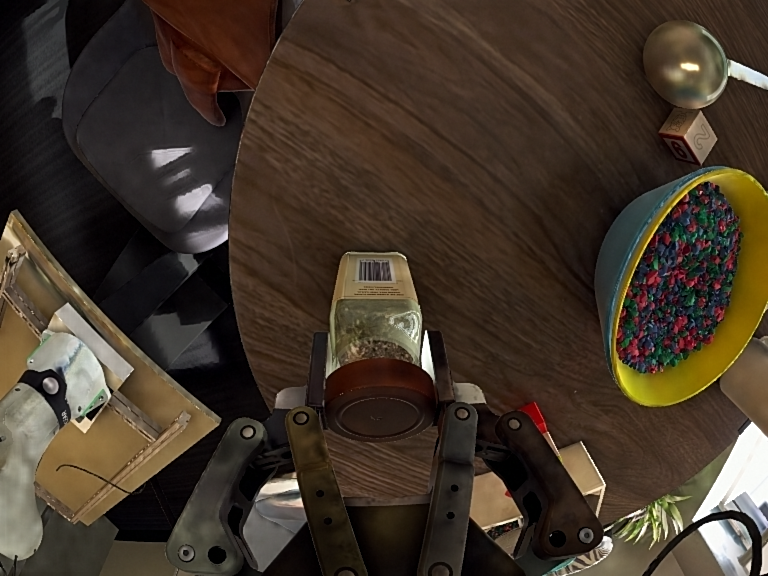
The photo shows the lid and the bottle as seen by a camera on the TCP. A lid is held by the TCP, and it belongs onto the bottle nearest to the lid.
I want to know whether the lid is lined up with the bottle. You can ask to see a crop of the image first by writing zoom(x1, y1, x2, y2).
zoom(320, 310, 480, 470)
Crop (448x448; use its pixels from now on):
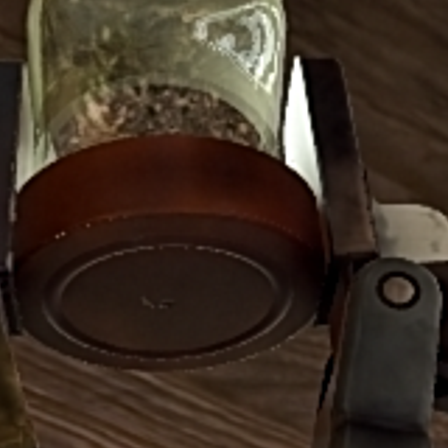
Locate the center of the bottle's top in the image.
(157, 180)
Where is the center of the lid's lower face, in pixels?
(164, 230)
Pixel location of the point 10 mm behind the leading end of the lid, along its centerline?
(167, 290)
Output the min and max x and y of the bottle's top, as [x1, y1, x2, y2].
[31, 73, 282, 273]
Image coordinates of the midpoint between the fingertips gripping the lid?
(159, 92)
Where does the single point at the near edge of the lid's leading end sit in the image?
(161, 132)
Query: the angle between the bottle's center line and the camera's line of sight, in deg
37°
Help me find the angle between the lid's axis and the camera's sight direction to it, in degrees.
56°
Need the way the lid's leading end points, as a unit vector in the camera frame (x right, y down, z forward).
[-0.05, -0.65, 0.76]
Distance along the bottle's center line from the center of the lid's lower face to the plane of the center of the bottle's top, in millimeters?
12.1 mm
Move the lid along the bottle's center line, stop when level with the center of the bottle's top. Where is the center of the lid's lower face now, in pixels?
(161, 181)
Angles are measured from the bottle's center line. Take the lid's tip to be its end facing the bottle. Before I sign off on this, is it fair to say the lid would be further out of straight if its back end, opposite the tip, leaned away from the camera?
Yes
